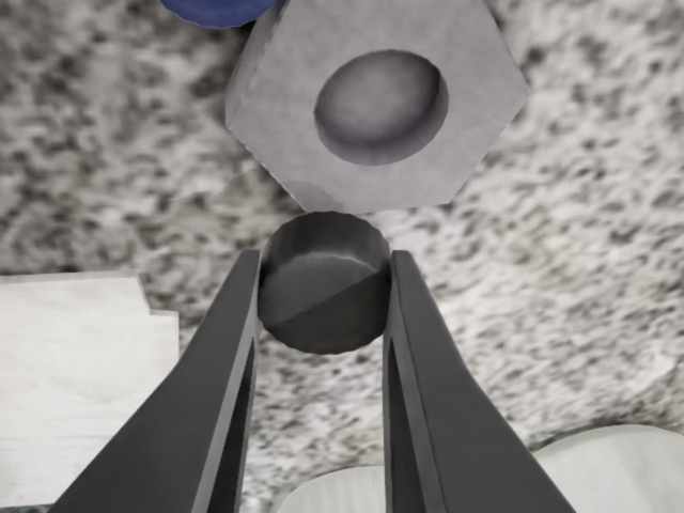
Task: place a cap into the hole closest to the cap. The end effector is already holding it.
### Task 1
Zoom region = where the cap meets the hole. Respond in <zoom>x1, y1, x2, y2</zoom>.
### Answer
<zoom>160, 0, 570, 410</zoom>
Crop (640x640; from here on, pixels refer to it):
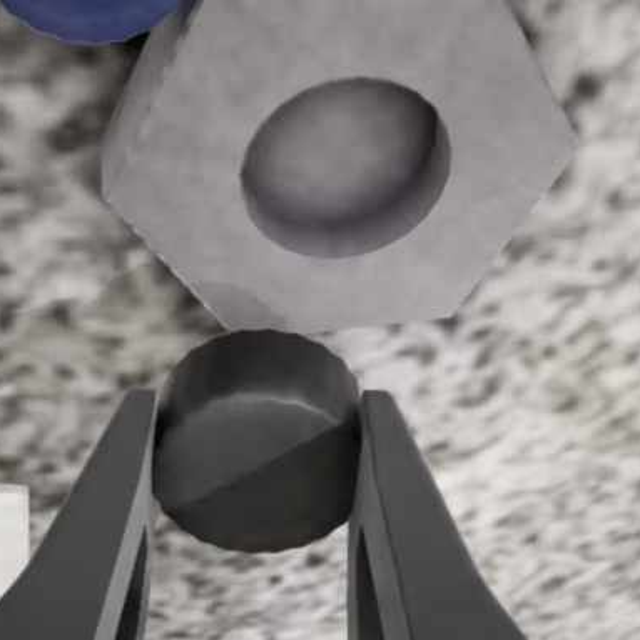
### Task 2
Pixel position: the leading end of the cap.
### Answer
(260, 408)
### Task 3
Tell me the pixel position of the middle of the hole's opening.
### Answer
(346, 173)
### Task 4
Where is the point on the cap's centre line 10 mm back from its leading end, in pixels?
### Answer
(259, 463)
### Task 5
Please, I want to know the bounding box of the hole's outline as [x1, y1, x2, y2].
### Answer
[239, 76, 451, 259]
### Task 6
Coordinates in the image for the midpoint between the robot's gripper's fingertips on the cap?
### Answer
(256, 422)
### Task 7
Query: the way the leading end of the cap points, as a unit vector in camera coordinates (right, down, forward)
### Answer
[0.00, -0.62, 0.78]
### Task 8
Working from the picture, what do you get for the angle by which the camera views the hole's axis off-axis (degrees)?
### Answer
35 degrees
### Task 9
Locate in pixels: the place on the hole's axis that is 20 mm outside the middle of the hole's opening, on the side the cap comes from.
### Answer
(376, 270)
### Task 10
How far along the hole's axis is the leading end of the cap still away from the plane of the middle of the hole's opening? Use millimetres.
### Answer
22.8 mm
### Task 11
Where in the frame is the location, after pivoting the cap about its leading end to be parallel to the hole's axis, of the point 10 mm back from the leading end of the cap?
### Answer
(270, 469)
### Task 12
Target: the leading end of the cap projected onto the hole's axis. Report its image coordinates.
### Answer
(381, 286)
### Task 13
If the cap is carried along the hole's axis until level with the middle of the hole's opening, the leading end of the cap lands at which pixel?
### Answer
(240, 291)
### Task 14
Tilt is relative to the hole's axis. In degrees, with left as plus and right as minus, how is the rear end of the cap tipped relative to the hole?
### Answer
+6°
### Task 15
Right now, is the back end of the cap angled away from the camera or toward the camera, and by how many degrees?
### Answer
Toward the camera, 7 degrees
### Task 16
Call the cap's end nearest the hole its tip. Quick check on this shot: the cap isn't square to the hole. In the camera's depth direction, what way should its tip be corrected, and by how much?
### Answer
Toward the camera, 7°
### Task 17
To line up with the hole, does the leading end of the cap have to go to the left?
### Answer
No
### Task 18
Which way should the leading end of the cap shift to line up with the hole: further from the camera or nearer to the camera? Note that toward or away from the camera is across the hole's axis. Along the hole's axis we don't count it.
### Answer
Nearer
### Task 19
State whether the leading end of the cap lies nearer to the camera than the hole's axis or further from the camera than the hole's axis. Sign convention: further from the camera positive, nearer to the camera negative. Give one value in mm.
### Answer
+14.5
